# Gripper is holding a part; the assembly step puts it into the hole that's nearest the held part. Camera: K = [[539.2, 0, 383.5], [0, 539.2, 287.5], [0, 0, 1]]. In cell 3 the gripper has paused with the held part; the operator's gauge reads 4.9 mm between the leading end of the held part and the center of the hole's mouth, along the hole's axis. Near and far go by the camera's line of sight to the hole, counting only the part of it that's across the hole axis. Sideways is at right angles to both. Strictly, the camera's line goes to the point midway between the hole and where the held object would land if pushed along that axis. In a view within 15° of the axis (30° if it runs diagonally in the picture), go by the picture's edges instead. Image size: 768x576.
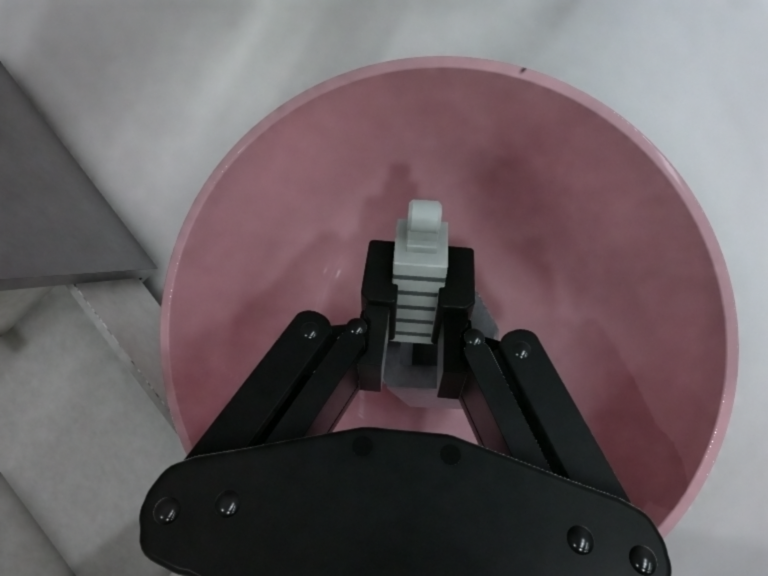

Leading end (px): (413, 311)
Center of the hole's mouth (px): (426, 326)
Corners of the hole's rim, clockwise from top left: (404, 289), (451, 290), (449, 366), (399, 364)
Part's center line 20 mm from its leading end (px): (419, 263)
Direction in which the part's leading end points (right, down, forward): [-0.02, 0.61, 0.80]
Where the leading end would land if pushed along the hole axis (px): (416, 316)
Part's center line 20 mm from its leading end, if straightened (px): (402, 288)

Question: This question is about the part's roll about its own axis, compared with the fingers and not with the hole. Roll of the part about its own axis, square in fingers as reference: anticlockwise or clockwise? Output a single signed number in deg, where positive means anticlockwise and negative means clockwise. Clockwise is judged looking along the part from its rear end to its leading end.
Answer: 1.0

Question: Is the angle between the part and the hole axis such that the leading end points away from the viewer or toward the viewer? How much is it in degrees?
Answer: 13.5 degrees toward

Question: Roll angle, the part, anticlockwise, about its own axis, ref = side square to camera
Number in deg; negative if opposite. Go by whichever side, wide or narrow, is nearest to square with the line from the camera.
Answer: 2.7

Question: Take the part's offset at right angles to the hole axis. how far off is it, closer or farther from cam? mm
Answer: farther, 3.9 mm

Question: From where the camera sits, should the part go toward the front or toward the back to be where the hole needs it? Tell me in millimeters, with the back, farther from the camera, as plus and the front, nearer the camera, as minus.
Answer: -3.9 mm

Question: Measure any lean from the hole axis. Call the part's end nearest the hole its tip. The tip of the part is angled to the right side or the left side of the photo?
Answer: It is angled to the left side.

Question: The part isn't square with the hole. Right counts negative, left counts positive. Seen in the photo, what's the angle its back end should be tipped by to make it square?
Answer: 17.3°
